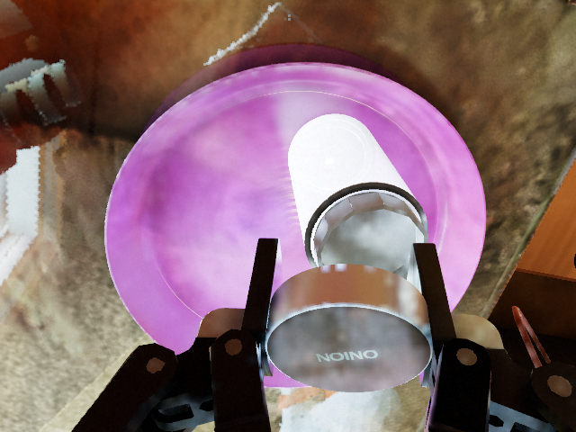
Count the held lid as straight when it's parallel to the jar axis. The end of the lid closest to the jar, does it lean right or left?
It leans right.
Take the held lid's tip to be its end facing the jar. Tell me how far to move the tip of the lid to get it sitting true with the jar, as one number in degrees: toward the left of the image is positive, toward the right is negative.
14°
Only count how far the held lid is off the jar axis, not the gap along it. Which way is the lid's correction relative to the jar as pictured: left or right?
Right
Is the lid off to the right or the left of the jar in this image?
The left
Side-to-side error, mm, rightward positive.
-13.0 mm
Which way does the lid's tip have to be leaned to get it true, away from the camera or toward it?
Away
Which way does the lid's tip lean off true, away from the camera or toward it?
Toward
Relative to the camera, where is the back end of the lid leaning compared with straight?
Away from the camera
